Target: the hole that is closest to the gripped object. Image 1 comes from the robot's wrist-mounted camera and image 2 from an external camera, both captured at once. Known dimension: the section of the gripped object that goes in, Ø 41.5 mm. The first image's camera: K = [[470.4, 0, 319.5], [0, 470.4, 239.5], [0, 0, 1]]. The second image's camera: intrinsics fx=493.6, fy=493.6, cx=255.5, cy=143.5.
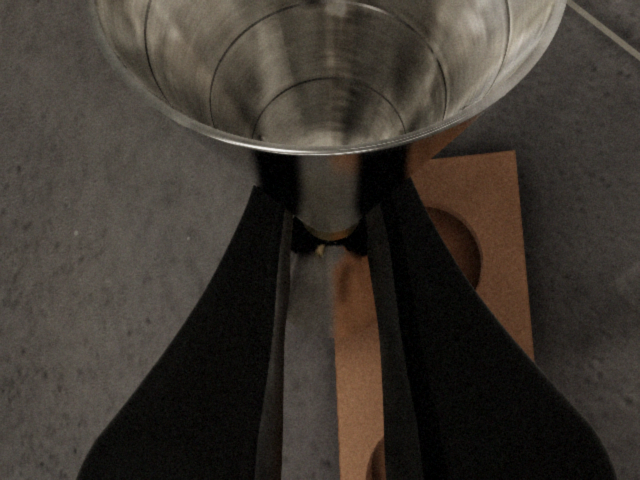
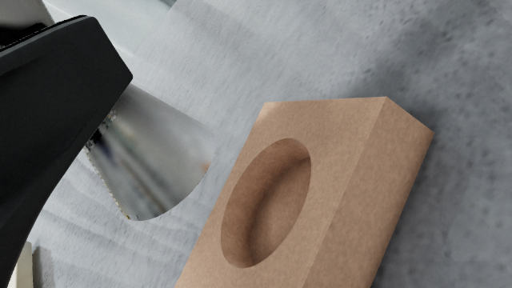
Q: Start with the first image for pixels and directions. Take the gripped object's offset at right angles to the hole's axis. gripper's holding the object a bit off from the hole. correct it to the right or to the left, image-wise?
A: to the right

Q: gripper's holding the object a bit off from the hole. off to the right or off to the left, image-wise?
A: to the left

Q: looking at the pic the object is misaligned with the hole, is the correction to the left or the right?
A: to the right

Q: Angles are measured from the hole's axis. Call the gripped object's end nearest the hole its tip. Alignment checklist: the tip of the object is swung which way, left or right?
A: left

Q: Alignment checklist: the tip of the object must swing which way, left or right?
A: right

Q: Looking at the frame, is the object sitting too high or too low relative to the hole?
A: Too low

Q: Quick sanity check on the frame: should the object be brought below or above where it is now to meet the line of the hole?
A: Above

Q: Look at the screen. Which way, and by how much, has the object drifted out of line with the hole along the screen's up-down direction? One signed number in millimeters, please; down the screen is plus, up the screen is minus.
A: +5.0 mm

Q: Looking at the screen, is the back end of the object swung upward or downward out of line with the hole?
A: upward

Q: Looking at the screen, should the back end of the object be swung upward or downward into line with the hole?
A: downward

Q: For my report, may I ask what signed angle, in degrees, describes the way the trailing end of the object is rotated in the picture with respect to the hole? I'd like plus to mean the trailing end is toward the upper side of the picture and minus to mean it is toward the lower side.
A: +14°
